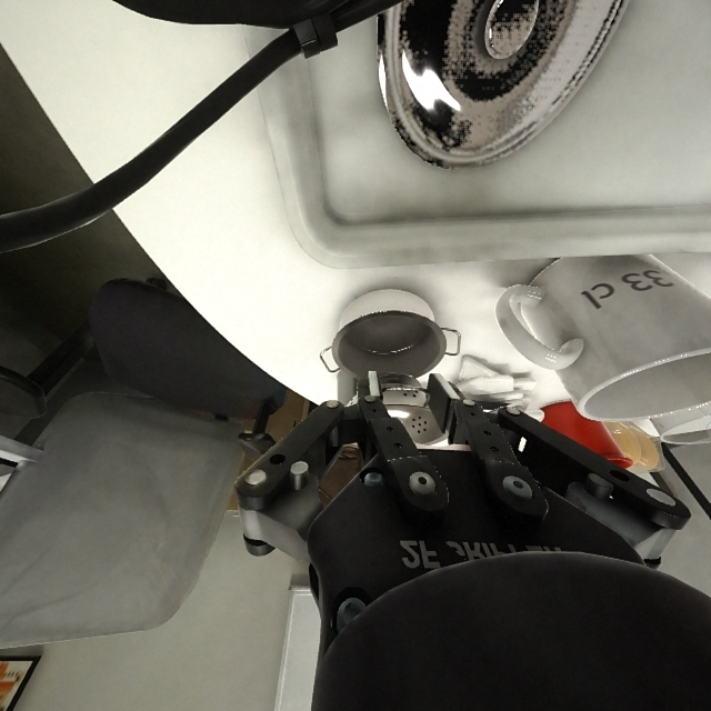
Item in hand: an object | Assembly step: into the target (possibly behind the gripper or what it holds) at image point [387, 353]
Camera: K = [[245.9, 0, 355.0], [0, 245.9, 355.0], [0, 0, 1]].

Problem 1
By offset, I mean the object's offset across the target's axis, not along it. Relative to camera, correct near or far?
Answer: Near

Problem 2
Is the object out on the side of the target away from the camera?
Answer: Yes
